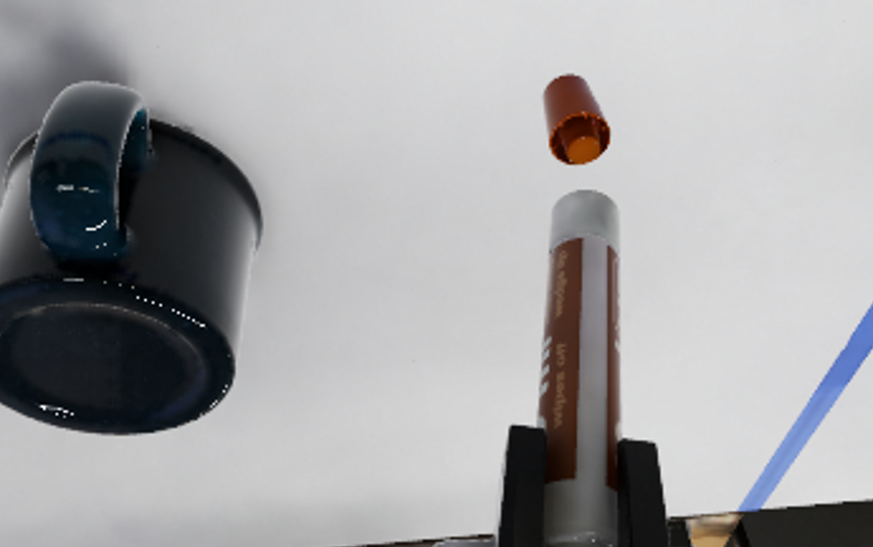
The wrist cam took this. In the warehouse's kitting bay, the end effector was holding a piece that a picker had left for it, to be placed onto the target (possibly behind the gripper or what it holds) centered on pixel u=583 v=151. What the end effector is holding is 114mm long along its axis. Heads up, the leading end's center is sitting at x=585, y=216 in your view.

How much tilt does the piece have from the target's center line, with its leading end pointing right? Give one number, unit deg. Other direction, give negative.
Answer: 12.1

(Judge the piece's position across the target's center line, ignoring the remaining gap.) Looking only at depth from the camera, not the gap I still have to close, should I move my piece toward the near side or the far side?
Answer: Toward the far side.

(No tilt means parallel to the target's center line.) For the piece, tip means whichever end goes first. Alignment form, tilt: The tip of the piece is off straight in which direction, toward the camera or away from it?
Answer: The tip is off straight by 3.8° away from the camera.

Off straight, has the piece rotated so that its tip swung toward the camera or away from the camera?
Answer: Away from the camera
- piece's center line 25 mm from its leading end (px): x=583, y=287
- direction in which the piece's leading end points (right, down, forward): [0.06, -0.77, 0.64]
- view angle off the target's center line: 38.5 degrees
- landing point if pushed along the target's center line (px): x=562, y=141
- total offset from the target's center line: 7.4 mm
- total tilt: 12.7 degrees
